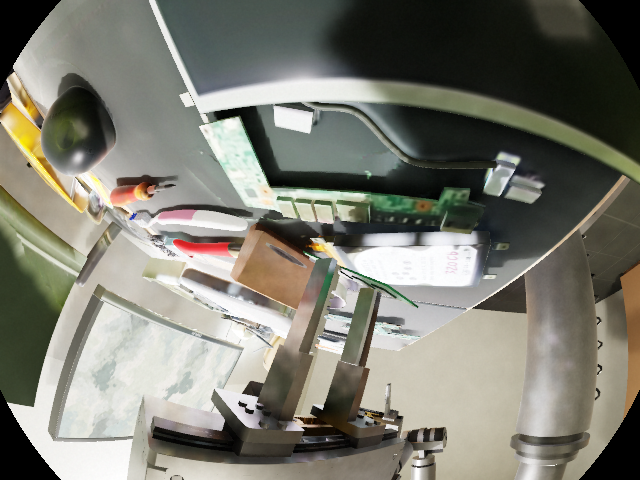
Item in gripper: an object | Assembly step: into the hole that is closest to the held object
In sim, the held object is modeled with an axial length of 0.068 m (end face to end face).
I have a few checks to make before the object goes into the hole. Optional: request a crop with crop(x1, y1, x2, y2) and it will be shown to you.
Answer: crop(230, 160, 480, 410)
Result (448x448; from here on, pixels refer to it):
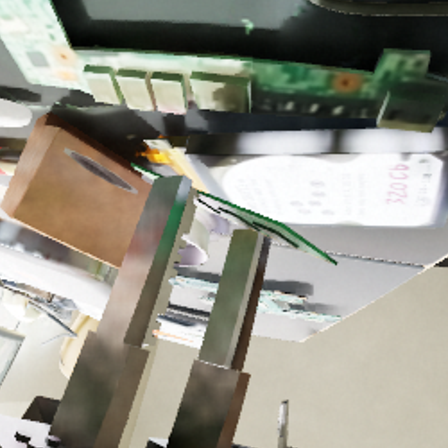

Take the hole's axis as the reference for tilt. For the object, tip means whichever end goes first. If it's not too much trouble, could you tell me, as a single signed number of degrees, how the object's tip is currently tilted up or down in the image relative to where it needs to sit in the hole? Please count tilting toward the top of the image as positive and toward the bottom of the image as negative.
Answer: +4°

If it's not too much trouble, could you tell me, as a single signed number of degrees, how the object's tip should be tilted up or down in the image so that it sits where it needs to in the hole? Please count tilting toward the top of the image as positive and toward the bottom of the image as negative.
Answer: -4°

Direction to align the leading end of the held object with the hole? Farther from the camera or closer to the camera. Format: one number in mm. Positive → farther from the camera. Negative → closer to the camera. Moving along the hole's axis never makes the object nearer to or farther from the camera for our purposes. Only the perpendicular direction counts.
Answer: -10.1

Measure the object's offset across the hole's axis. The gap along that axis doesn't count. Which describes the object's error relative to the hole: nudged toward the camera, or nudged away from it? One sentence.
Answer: It's nudged away from the camera.
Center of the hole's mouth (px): (102, 172)
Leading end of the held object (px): (161, 183)
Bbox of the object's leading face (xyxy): [130, 162, 190, 202]
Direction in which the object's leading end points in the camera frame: [-0.53, -0.15, 0.84]
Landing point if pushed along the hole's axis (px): (125, 172)
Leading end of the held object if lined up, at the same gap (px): (136, 183)
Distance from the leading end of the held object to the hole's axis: 10.5 mm
